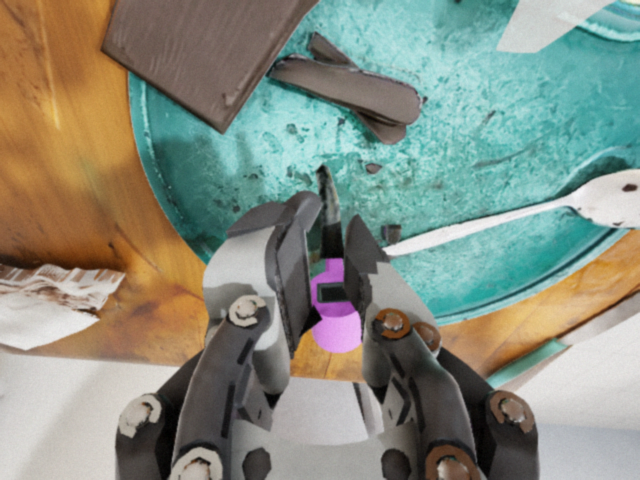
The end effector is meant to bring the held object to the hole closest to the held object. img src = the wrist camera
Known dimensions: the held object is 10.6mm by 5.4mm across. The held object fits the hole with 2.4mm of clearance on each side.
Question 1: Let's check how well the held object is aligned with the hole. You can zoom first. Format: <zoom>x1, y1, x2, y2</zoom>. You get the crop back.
<zoom>240, 150, 460, 370</zoom>
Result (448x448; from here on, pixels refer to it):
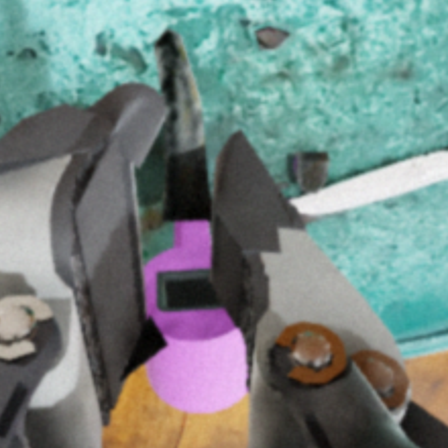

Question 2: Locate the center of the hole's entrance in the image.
(195, 289)

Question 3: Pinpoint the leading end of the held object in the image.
(187, 217)

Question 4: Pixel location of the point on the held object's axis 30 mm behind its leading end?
(175, 81)

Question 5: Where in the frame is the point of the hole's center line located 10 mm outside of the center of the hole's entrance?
(193, 261)

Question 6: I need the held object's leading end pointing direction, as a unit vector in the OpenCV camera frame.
[0.09, 0.86, 0.50]

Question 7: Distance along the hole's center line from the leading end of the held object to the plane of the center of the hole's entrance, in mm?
27.4 mm

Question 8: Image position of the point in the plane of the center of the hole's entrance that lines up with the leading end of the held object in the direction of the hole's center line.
(194, 301)

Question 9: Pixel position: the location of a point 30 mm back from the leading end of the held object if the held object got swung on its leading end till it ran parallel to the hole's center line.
(177, 96)

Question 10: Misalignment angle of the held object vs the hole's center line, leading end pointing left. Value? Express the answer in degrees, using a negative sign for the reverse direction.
0

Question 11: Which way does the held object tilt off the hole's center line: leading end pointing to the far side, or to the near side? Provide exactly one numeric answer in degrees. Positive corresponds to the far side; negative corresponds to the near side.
-11

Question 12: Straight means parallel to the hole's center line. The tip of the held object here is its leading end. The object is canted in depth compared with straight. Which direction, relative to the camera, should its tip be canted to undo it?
Away from the camera

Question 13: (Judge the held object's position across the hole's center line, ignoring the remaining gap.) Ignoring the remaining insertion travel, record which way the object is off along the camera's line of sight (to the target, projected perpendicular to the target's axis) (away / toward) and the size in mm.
Toward, 3.5 mm

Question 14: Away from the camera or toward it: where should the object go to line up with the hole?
Away from it
